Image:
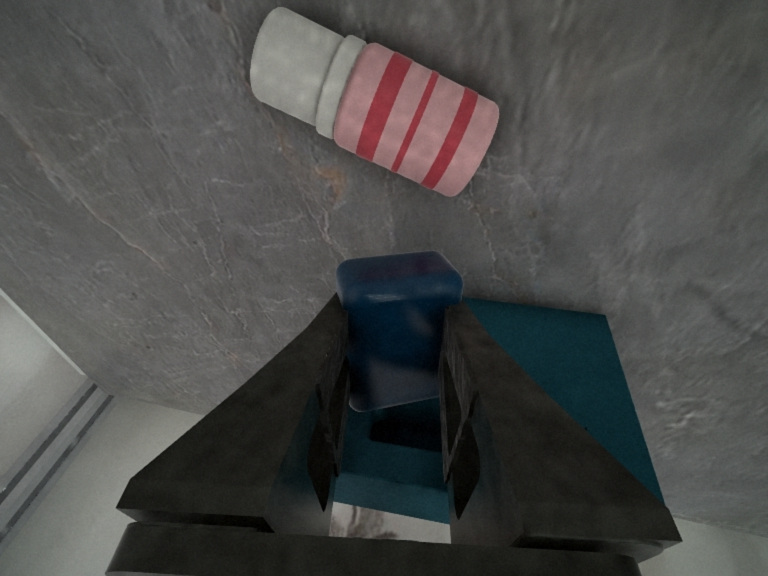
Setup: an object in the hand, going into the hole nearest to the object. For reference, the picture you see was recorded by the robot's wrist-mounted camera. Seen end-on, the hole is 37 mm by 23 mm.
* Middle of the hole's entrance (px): (413,417)
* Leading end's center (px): (394,387)
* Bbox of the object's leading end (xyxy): [344, 362, 447, 416]
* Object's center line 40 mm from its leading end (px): (397,292)
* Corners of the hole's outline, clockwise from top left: (372,384), (462,398), (460,456), (359,438)
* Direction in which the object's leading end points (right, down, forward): [-0.01, 0.86, 0.51]
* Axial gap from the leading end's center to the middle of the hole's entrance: 17 mm
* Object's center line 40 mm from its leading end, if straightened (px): (397,314)
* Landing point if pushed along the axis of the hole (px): (393,410)

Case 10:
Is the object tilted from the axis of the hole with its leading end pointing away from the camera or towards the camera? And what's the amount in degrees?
Towards, 14°

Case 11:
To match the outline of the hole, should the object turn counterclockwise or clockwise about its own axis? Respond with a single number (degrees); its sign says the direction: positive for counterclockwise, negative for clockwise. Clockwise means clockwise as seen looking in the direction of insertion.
-25

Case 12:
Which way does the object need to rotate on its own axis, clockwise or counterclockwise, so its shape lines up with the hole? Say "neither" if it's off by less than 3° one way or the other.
Clockwise

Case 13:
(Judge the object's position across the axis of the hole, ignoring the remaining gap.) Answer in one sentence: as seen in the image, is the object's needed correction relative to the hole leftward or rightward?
Its needed correction is rightward.

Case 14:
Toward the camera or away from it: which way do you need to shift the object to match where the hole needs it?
Toward

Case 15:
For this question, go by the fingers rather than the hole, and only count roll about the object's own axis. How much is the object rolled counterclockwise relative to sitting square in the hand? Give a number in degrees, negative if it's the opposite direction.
18

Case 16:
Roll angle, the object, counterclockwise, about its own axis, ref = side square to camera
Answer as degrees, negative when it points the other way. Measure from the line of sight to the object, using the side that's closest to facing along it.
18
